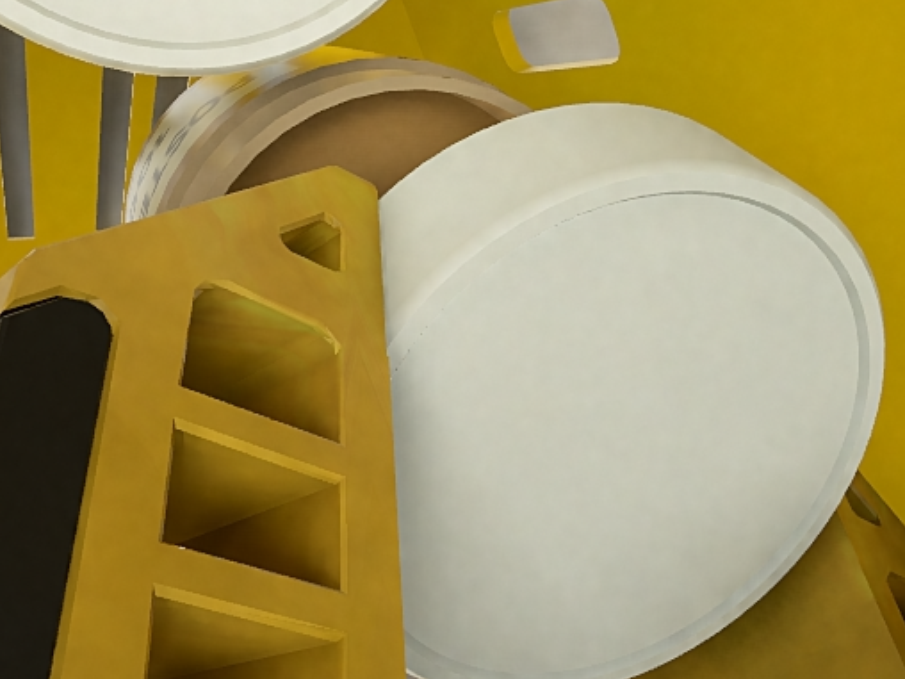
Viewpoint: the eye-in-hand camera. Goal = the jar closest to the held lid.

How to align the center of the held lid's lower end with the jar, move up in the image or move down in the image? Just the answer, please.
up

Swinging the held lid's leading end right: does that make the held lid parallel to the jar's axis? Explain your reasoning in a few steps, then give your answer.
Leading end at (561, 372)
10 mm back along its center line: (607, 428)
If it were straight, that would be at (605, 404)
The difference has a component of 3.6 px right
At about 10.29 px/mm, that's 3.6 / 10.29 = 0.3 mm
Its back end leans asin(0.3 / 10) = 2° that way, so its leading end points left
Answer: yes

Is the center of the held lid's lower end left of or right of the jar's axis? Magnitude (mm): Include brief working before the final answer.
Leading end at (561, 372), jar at (416, 312)
Gap along the axis ≈ 14.7 mm
Pushed straight on, it lands at (508, 334)
Its miss has a component of 92.2 px right
Scale that way ≈ 9.1 px/mm
Offset = 92.2 / 9.1 = 10.1 mm
Answer: right, 10.1 mm

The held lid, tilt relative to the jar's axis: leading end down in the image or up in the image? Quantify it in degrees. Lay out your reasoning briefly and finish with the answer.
Leading end at (561, 372)
10 mm back along its center line: (607, 428)
If it were straight, that would be at (605, 404)
The difference has a component of 25.0 px down in the image
At about 10.62 px/mm, that's 25.0 / 10.62 = 2.4 mm
Its back end leans asin(2.4 / 10) = 14° that way, so its leading end points up in the image
Answer: up, 14°
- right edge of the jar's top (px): (629, 289)
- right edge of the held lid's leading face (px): (795, 337)
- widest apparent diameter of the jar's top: 472 px
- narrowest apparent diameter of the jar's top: 437 px
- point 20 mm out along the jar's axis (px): (479, 365)
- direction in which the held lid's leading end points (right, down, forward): [-0.42, -0.43, 0.80]
